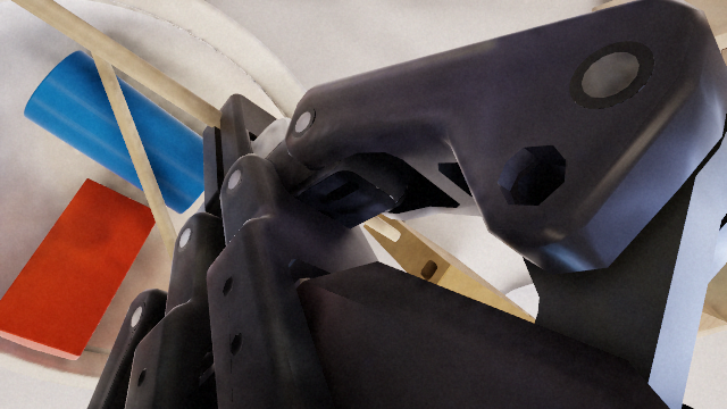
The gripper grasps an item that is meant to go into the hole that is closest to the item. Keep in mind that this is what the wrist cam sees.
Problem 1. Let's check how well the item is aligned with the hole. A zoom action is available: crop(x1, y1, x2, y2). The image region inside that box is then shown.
crop(360, 190, 480, 310)
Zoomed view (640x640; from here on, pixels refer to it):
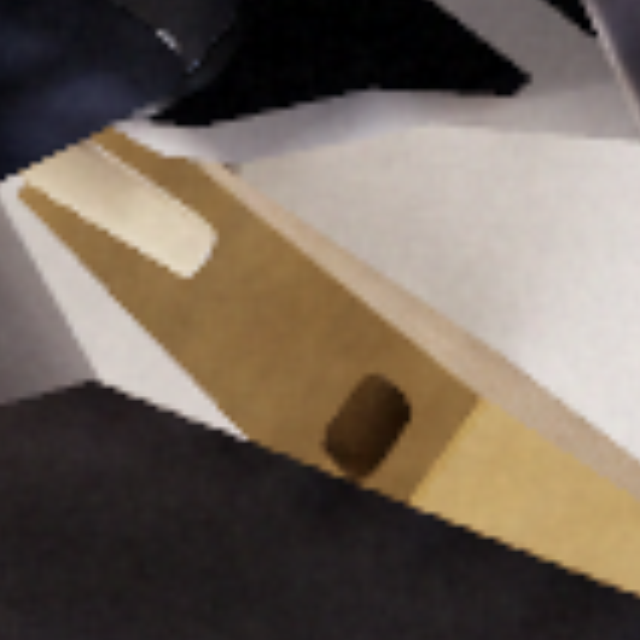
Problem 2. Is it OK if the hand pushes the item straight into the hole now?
No. Swing the item's rear end 8° away from the camera, pivoting on its leading end. Move the item 4 mm down in the image and 2 mm toward the camera. Then guide it straight in.
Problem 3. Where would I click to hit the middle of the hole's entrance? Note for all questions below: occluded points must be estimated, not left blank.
[366, 426]
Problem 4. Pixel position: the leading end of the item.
[187, 243]
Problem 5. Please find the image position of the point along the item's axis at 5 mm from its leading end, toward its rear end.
[132, 207]
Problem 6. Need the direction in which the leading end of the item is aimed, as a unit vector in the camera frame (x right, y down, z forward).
[0.71, 0.47, 0.51]
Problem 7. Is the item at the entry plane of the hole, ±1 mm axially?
No
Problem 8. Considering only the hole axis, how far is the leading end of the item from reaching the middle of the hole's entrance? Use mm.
17 mm
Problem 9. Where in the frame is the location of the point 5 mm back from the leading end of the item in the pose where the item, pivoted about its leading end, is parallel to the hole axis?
[127, 204]
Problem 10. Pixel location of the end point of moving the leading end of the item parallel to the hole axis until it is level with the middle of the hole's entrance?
[379, 368]
